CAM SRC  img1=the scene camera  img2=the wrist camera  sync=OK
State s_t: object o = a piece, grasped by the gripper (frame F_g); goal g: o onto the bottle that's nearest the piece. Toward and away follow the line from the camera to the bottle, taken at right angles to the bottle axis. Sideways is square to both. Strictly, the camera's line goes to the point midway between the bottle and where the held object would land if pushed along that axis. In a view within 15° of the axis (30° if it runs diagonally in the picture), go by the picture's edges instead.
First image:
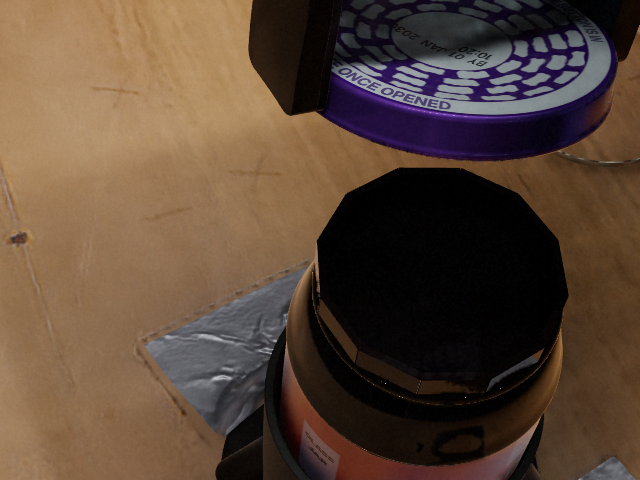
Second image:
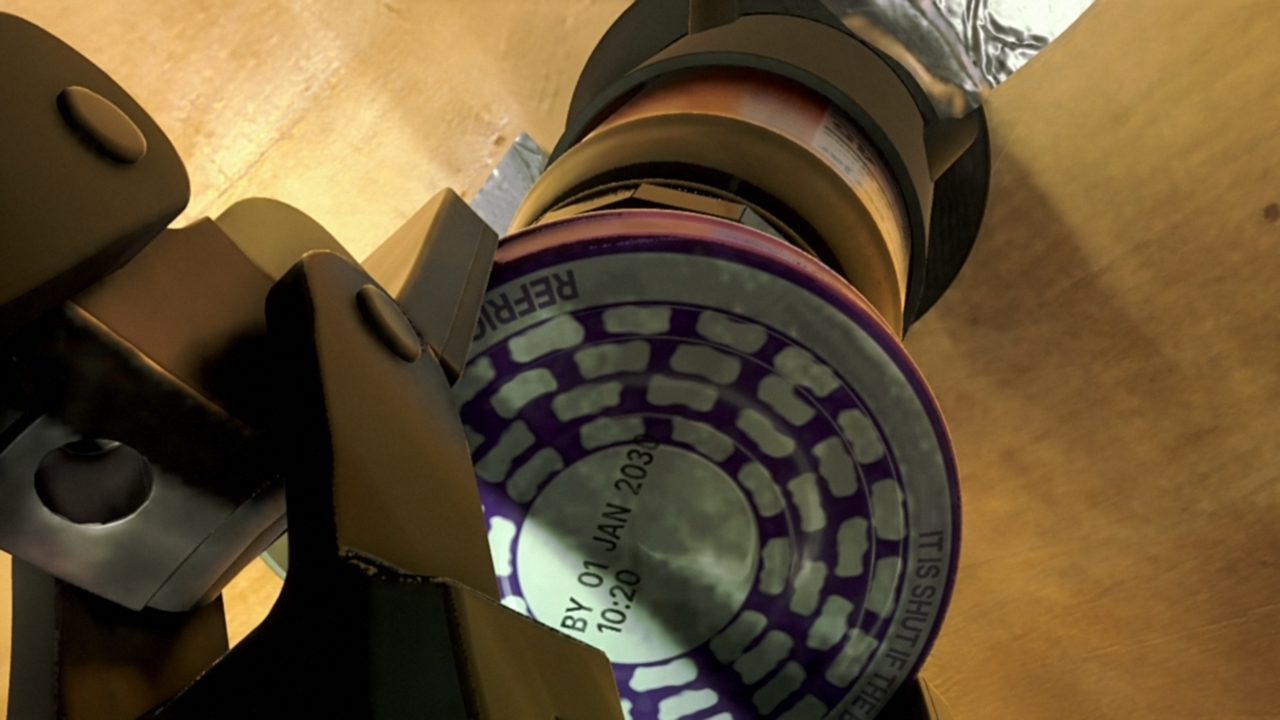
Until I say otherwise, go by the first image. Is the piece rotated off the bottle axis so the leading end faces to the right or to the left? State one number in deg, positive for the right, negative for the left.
4
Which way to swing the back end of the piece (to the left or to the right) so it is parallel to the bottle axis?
right
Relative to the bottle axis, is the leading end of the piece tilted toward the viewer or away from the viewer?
toward
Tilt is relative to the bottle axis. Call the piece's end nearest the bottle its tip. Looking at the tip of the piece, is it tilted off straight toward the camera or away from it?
Toward
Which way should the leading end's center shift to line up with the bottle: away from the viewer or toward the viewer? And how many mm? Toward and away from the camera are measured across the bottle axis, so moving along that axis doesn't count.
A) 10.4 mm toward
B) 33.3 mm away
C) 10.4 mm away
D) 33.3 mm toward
A
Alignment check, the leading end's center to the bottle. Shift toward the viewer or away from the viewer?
toward
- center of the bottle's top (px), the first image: [442, 267]
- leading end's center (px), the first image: [446, 71]
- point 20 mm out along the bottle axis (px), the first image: [456, 221]
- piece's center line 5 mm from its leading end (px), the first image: [450, 49]
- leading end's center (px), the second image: [631, 525]
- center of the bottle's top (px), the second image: [651, 392]
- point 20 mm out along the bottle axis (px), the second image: [620, 452]
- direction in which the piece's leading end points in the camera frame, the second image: [-0.12, -0.31, 0.94]
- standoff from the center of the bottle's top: 55.6 mm
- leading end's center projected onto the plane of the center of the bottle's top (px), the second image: [718, 332]
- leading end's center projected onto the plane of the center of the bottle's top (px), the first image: [410, 222]
